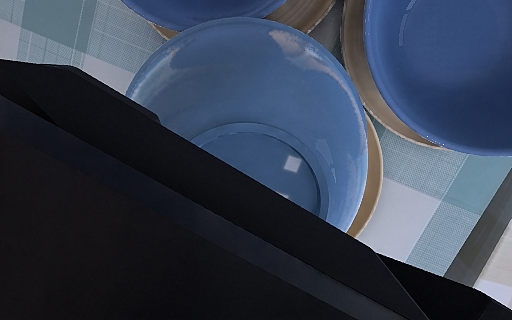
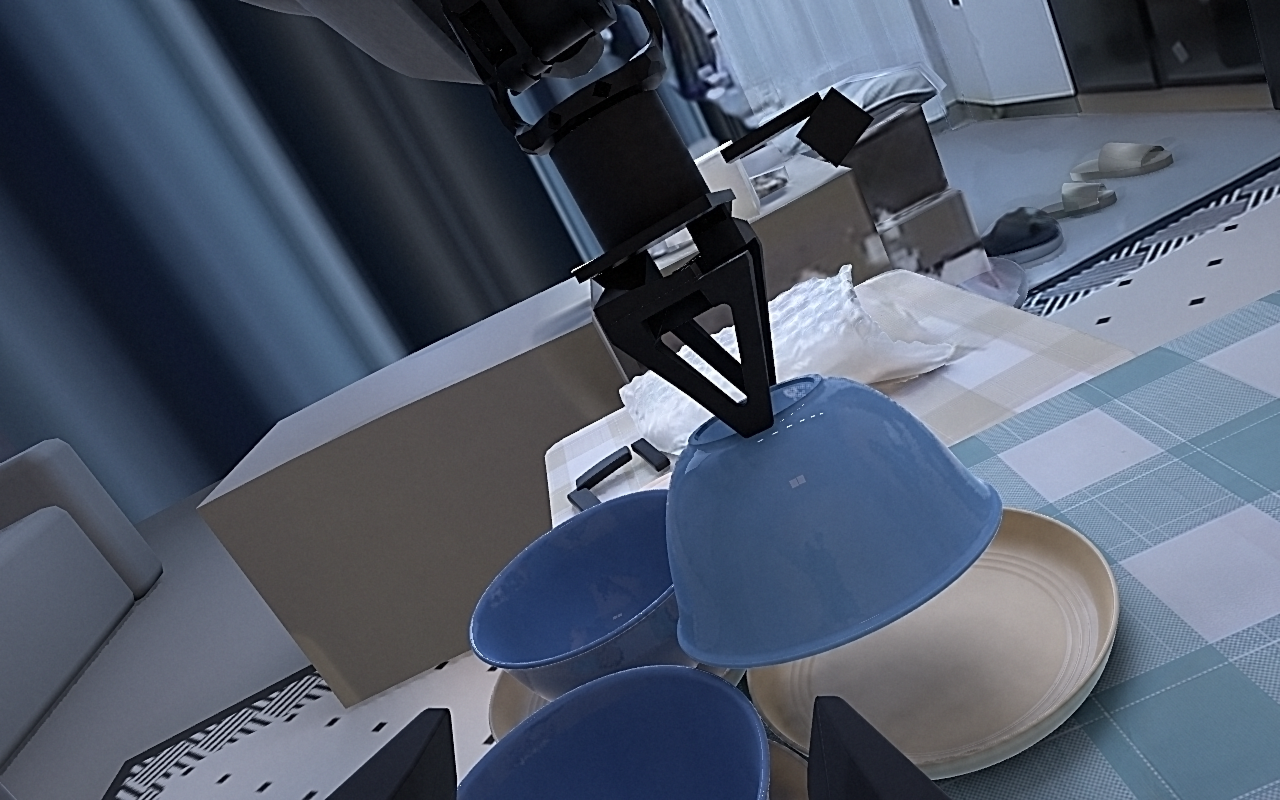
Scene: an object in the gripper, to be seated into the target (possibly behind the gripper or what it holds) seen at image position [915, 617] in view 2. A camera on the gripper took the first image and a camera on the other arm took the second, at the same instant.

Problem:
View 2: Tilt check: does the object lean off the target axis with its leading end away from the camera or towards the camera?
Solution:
towards

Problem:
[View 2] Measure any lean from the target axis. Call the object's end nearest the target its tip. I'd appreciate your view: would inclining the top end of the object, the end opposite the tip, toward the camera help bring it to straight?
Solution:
Yes

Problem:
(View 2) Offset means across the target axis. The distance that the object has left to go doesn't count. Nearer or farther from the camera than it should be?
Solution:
nearer

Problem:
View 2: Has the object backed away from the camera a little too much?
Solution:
No

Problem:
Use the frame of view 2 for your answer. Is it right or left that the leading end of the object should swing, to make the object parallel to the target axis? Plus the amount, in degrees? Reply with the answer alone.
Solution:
2° left

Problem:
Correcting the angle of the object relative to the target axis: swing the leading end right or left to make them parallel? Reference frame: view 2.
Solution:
left

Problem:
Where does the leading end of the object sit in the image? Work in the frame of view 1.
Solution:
(244, 152)

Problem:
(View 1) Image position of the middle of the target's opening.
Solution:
(269, 174)

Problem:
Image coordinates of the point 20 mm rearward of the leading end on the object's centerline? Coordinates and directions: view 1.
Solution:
(244, 160)

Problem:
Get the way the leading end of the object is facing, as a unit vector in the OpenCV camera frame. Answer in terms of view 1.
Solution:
[-0.04, -0.28, 0.96]

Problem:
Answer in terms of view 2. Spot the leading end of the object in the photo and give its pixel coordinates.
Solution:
(832, 563)

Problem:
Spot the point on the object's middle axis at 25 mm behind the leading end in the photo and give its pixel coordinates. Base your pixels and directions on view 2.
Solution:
(810, 520)

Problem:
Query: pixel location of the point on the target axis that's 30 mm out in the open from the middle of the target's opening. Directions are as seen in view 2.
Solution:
(896, 574)

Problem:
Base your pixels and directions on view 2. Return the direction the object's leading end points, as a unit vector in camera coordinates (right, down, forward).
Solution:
[0.46, 0.88, 0.12]

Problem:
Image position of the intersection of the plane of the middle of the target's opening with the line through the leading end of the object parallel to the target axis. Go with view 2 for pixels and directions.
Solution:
(880, 664)

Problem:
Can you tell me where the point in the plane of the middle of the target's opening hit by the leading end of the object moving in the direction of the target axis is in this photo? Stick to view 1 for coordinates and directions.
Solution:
(257, 137)
